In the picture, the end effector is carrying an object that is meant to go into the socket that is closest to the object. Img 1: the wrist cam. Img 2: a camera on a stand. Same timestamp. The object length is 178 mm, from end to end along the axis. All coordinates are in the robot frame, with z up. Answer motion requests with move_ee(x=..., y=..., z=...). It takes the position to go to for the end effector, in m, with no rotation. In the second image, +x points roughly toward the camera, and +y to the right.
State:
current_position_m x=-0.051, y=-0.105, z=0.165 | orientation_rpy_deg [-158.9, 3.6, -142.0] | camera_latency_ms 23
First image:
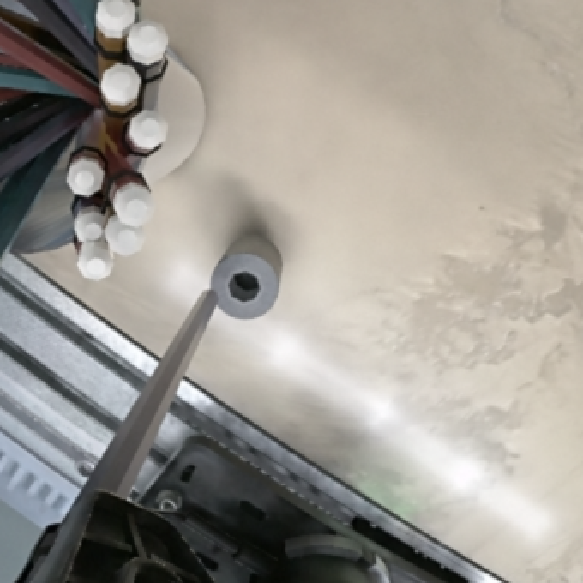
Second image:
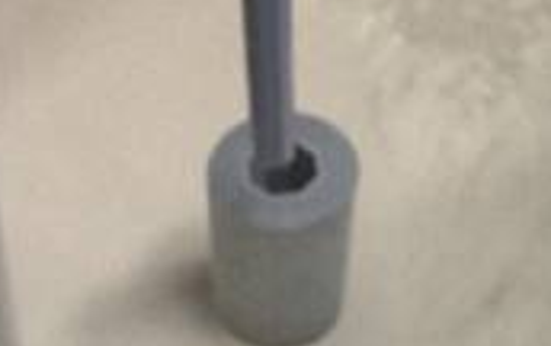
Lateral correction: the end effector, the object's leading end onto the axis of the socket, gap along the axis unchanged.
move_ee(x=-0.062, y=-0.103, z=0.165)
